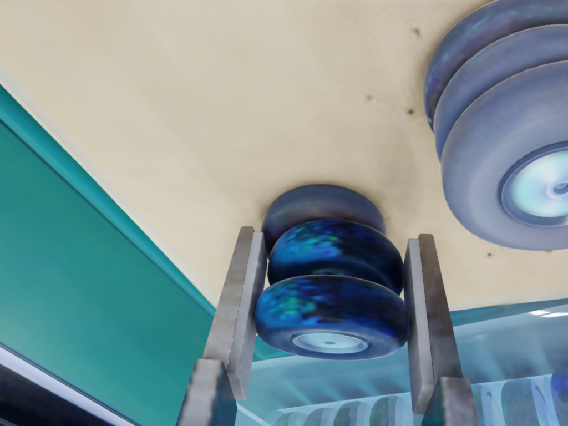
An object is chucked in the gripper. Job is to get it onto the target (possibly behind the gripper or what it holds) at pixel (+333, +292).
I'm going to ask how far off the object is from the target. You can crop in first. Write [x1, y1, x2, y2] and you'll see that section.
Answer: [180, 146, 460, 426]
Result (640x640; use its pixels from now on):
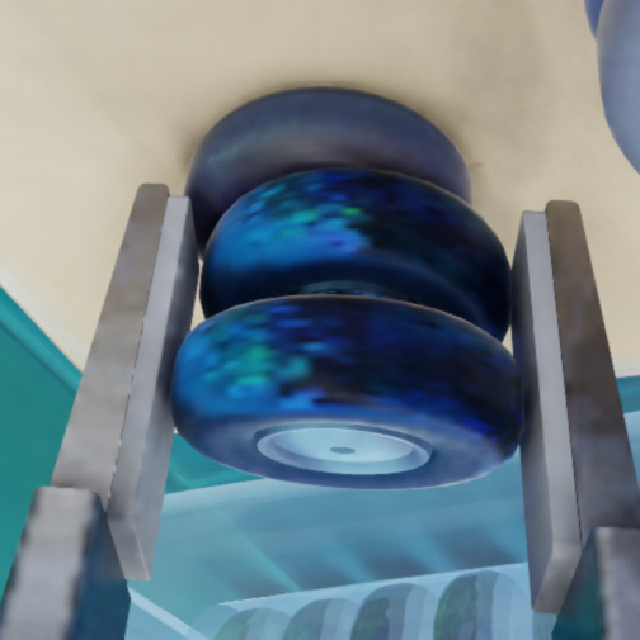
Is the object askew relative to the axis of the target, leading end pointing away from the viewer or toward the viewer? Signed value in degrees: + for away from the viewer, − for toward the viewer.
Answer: -14
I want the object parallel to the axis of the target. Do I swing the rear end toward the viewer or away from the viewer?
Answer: toward
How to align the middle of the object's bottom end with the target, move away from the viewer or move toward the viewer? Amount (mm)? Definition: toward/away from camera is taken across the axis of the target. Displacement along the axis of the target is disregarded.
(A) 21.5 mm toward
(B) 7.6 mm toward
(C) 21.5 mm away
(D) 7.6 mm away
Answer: D
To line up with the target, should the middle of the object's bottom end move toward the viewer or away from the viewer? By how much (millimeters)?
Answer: away, 7.6 mm
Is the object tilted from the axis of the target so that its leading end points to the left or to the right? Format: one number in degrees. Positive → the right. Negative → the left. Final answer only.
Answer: -1
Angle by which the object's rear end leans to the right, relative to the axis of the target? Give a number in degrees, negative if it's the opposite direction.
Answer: 1
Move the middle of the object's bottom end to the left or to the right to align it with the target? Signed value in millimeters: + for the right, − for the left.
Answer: 0.4
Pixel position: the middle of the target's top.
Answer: (351, 335)
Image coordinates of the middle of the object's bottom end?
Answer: (347, 347)
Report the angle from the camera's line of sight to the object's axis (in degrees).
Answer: 70 degrees
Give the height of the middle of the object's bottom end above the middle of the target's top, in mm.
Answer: 6.9 mm
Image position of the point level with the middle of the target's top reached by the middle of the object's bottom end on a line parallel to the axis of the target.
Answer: (350, 303)
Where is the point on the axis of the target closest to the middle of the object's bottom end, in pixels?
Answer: (348, 378)
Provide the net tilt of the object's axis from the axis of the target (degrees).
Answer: 14 degrees
